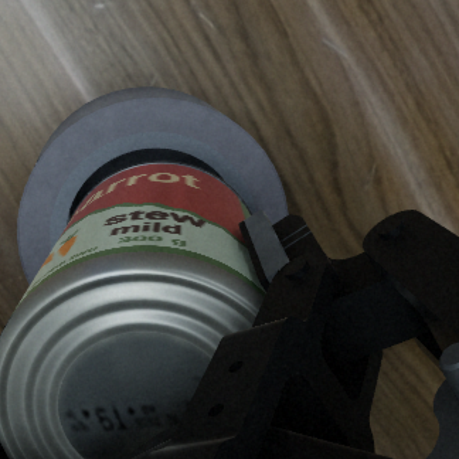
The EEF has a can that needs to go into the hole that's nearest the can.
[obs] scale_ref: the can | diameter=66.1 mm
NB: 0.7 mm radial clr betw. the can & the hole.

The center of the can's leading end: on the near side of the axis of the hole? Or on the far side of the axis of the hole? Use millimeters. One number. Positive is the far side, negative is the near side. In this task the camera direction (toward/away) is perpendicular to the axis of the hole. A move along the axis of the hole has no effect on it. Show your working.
Leading end at (162, 258), hole at (154, 235)
Gap along the axis ≈ 36.2 mm
Pushed straight in, it lands at (154, 228)
Its miss has a component of 6.9 px to the near side
Scale that way ≈ 2.52 px/mm
Offset = 6.9 / 2.52 = 2.7 mm
Final answer: -2.7

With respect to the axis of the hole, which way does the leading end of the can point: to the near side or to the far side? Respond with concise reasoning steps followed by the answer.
Leading end at (162, 258)
50 mm back along its center line: (156, 316)
If it were straight, that would be at (178, 318)
The difference has a component of 6.6 px to the near side
At about 3.44 px/mm, that's 6.6 / 3.44 = 1.9 mm
Its tail end leans asin(1.9 / 50) = 2° that way, so its leading end points to the far side
Final answer: Far side

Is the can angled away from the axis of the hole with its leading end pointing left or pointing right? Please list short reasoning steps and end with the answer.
Leading end at (162, 258)
50 mm back along its center line: (156, 316)
If it were straight, that would be at (178, 318)
The difference has a component of 21.0 px left
At about 3.8 px/mm, that's 21.0 / 3.8 = 5.5 mm
Its tail end leans asin(5.5 / 50) = 6° that way, so its leading end points right
Final answer: Right

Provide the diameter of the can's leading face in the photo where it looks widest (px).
199 px

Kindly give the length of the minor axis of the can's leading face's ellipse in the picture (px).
188 px

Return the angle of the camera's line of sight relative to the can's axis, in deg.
18°

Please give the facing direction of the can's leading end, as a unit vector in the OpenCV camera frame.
[0.08, -0.15, 0.99]

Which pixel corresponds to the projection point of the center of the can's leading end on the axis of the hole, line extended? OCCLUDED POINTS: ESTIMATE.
(162, 266)
